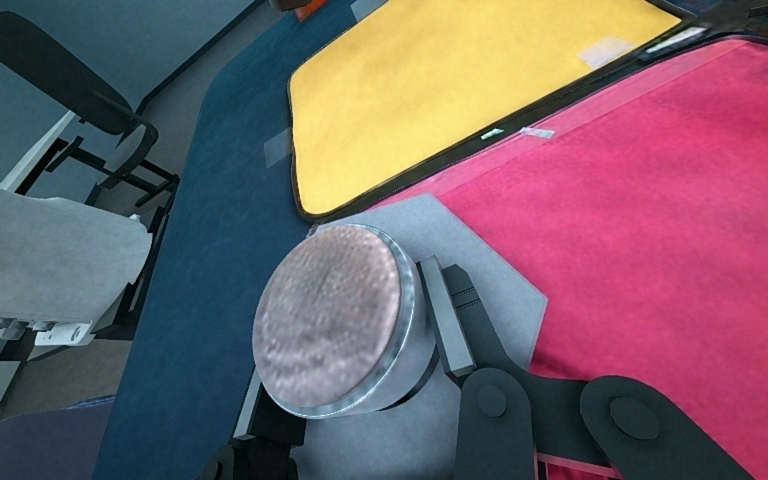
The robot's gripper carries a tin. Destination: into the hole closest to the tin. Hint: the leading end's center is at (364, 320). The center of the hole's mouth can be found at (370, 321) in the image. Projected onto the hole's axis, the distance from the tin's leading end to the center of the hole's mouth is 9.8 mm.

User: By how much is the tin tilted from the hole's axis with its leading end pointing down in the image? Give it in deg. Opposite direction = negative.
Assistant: 4
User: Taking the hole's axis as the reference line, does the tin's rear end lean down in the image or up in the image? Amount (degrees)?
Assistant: 4° up
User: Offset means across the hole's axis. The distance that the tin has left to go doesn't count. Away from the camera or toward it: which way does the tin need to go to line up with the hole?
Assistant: away
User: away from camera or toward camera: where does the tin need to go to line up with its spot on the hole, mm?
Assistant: away from camera, 2.7 mm
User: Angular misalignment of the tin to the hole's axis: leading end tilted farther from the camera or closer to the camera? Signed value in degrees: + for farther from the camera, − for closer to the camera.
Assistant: -2
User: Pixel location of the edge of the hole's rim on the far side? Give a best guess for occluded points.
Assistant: (315, 306)
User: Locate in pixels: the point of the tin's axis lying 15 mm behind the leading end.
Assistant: (342, 310)
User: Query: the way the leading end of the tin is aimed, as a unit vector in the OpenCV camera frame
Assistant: [0.43, 0.47, 0.77]
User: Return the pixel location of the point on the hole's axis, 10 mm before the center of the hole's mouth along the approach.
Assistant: (358, 318)
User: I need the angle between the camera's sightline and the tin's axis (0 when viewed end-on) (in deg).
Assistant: 33
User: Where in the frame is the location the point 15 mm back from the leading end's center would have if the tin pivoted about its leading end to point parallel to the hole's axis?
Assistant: (342, 314)
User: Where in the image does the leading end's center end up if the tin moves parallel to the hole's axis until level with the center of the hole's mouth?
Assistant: (375, 323)
